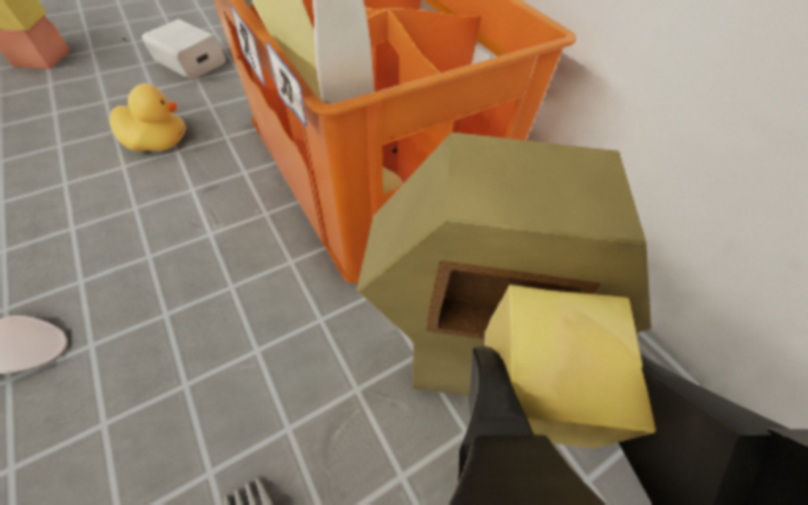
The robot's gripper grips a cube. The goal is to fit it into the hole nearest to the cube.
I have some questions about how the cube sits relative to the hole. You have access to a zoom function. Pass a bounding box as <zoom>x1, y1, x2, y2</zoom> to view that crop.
<zoom>328, 25, 808, 505</zoom>
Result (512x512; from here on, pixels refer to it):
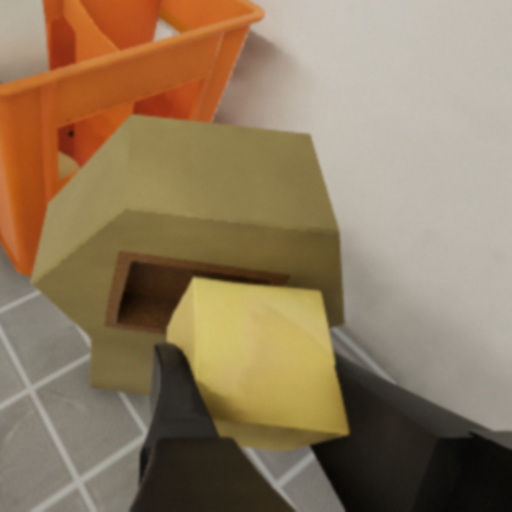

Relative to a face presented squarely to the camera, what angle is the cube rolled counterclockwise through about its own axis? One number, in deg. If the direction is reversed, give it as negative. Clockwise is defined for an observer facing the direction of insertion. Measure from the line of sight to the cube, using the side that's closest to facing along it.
-21.7
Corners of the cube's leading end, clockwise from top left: [192, 275], [325, 289], [268, 335], [164, 324]
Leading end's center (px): [235, 309]
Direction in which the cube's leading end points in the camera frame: [0.10, -0.84, 0.53]

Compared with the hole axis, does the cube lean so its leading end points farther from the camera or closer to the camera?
Closer
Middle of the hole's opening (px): [185, 304]
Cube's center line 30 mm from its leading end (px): [246, 416]
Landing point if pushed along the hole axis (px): [234, 302]
